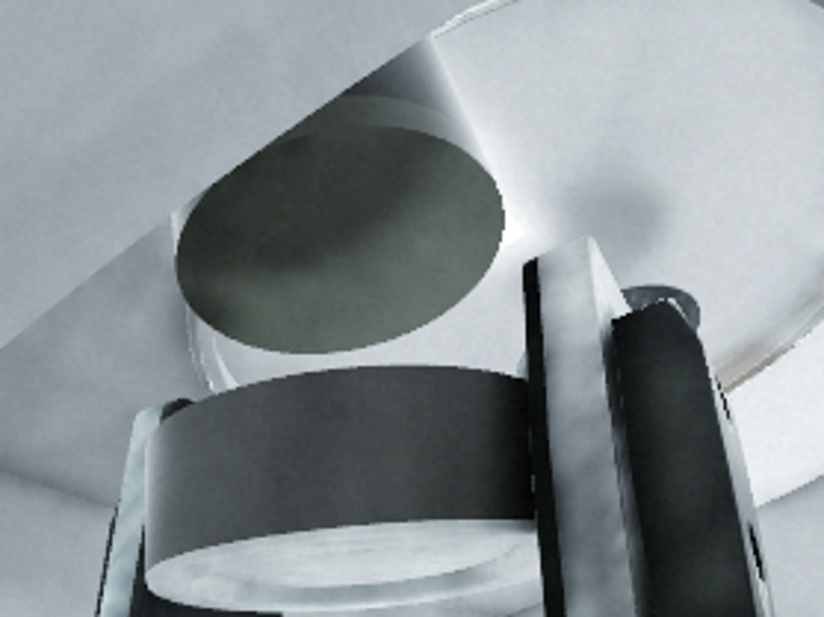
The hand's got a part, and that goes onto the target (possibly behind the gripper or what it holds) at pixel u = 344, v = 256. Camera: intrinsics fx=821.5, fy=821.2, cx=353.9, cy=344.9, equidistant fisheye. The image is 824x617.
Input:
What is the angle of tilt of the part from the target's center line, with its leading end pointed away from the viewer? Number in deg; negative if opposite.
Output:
-9
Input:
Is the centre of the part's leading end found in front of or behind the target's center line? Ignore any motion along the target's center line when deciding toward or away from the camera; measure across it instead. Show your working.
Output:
Leading end at [357, 450], target at [344, 256]
Gap along the axis ≈ 28.1 mm
Pushed straight on, it lands at [312, 238]
Its miss has a component of 24.6 px toward the viewer
Scale that way ≈ 5.57 px/mm
Offset = 24.6 / 5.57 = 4.4 mm
Final answer: In front
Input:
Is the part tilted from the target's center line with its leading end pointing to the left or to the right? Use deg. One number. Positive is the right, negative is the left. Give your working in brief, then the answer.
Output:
Leading end at [357, 450]
10 mm back along its center line: [366, 551]
If it were straight, that would be at [378, 544]
The difference has a component of 13.3 px to the left
At about 10.84 px/mm, that's 13.3 / 10.84 = 1.2 mm
Its rear end leans asin(1.2 / 10) = 7° that way, so its leading end points to the right
Final answer: 7
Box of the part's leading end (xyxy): [146, 365, 566, 504]
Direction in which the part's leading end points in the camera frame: [-0.08, -0.90, 0.43]
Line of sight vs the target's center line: 49°
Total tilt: 11°
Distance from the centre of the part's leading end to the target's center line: 5.5 mm
